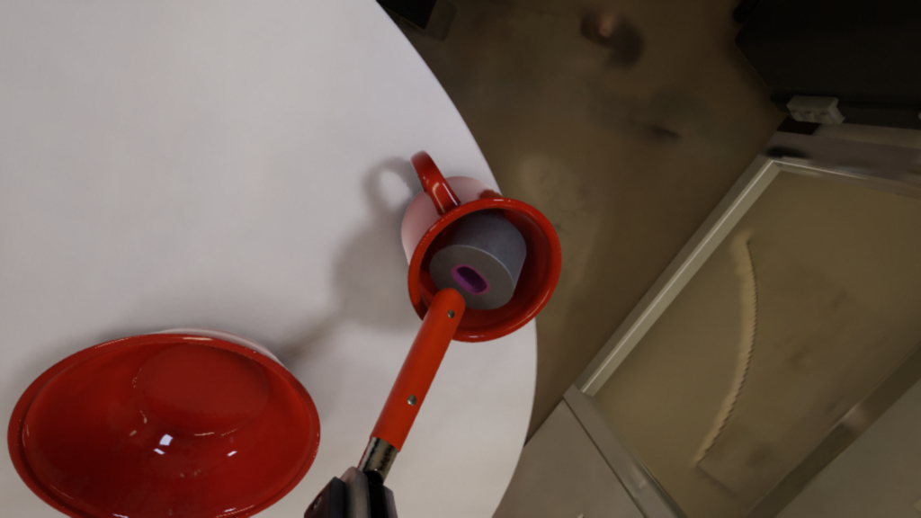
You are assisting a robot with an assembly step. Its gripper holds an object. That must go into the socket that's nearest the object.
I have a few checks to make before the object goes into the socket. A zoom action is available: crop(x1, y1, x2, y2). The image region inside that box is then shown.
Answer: crop(350, 220, 530, 400)
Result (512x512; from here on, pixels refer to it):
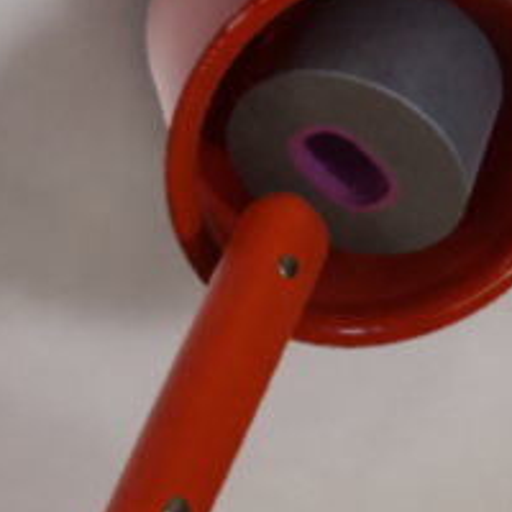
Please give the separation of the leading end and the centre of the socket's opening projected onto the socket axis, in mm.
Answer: 15 mm
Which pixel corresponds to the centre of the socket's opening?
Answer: (342, 170)
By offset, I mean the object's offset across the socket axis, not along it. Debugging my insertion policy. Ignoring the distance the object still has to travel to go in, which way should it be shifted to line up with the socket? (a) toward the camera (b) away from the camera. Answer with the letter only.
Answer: b
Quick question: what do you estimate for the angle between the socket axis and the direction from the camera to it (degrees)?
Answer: 49°
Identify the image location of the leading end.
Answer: (298, 204)
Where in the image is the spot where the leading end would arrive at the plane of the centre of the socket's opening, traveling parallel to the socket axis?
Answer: (322, 154)
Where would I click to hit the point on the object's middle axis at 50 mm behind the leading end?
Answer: (199, 419)
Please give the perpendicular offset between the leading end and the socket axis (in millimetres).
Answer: 5 mm
